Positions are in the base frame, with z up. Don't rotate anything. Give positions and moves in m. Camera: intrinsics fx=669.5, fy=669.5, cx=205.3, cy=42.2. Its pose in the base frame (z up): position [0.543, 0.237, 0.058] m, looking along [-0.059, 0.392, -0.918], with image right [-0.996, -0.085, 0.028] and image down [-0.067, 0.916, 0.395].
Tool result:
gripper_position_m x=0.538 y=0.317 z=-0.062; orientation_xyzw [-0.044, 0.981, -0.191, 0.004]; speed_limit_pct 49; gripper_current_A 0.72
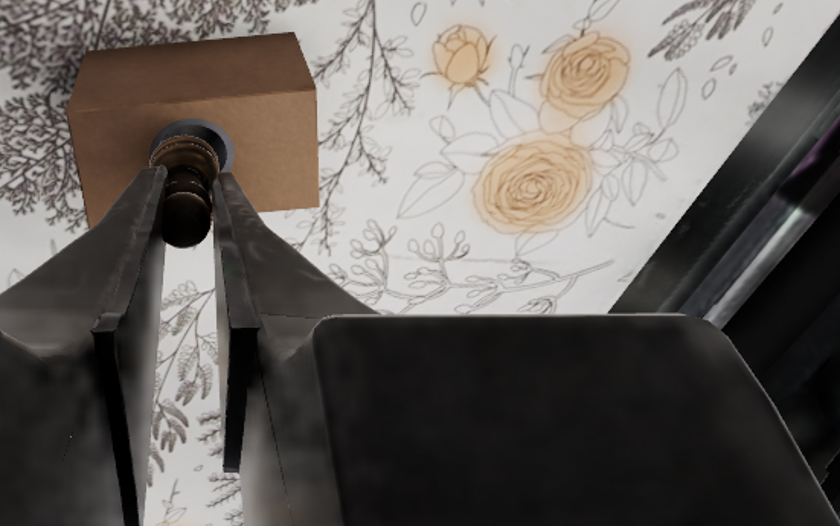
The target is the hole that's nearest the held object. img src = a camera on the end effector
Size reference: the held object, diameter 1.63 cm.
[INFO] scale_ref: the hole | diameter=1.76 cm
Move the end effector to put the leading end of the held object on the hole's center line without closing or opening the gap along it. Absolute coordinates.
x=0.536 y=0.320 z=-0.062

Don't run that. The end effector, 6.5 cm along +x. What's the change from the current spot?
x=0.065 y=0.000 z=0.000
